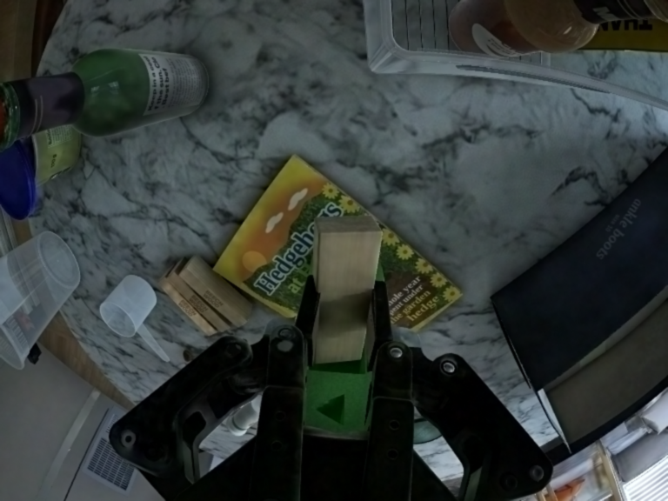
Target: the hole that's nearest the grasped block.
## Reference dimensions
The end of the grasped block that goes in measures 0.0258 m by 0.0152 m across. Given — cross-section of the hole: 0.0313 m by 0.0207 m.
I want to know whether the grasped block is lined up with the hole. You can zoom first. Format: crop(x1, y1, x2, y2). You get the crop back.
crop(240, 180, 450, 390)
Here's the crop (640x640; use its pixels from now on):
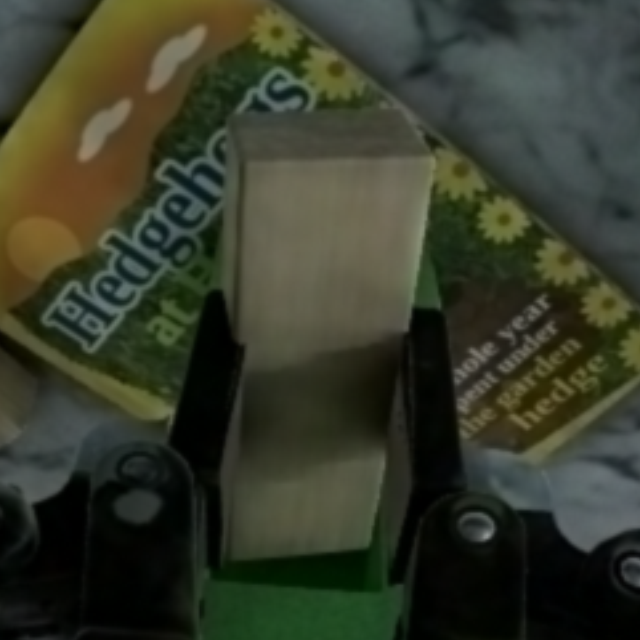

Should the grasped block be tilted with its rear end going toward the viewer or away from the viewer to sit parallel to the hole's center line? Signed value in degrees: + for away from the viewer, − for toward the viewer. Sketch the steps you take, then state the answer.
If it were straight, the grasped block would be seen about 41° from end-on
It's seen about 41° from end-on
Its rear end leans 41 - 41 = 0°
Final answer: 0

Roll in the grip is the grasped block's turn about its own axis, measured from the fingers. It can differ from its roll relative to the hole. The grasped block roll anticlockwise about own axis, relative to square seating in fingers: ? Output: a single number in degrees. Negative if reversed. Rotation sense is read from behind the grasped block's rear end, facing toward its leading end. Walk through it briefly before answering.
Across its leading end, its midline runs from (220, 533) to (360, 519)
Square in the fingers, that would run from (220, 521) to (362, 531)
So it's rolled about 13° anticlockwise
Final answer: 13

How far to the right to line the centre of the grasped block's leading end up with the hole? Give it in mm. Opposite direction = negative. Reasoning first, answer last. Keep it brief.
Leading end at (291, 526), hole at (292, 542)
Gap along the axis ≈ 0.5 mm
Pushed straight in, it lands at (291, 528)
Its miss has a component of 2.3 px to the left
Scale that way ≈ 5.68 px/mm
Offset = 2.3 / 5.68 = 0.4 mm
Final answer: 0.4

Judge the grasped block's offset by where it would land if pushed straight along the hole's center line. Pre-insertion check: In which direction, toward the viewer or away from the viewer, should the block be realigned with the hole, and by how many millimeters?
Toward the viewer, 3.1 mm

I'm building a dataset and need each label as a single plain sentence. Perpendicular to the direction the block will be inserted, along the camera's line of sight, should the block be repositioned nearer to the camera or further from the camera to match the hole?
It should be repositioned nearer to the camera.

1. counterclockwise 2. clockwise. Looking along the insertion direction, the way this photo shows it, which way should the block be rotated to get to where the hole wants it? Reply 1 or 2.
2

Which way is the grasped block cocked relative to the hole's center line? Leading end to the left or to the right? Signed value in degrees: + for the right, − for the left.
1

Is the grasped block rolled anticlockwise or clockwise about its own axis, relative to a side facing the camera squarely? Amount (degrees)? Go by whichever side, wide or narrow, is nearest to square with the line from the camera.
Anticlockwise, 12 deg
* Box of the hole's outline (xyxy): [197, 493, 382, 592]
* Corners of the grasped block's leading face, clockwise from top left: (216, 503), (352, 490), (370, 550), (225, 565)
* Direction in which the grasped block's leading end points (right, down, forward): [-0.04, 0.87, 0.50]
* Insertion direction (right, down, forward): [-0.06, 0.87, 0.49]
